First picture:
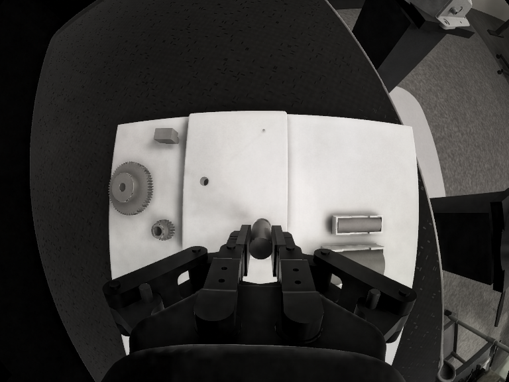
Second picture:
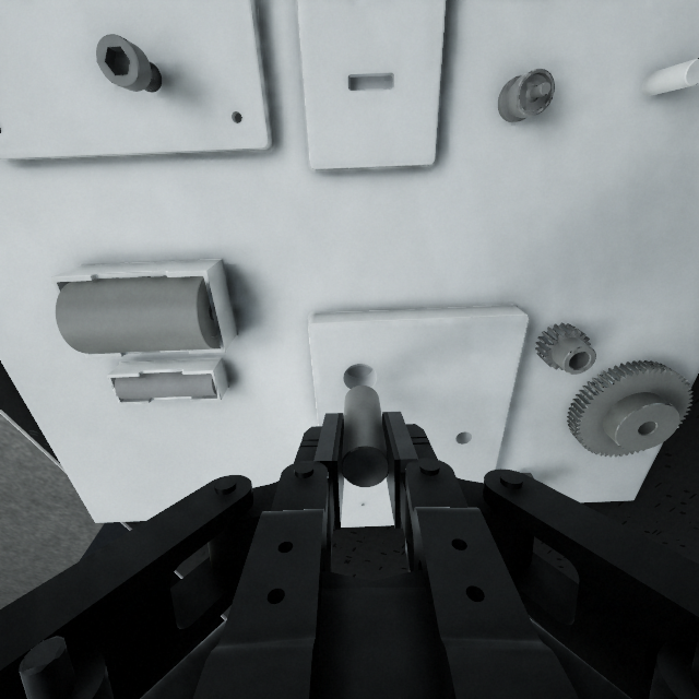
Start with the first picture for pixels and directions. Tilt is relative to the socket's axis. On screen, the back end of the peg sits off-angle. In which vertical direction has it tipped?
Down
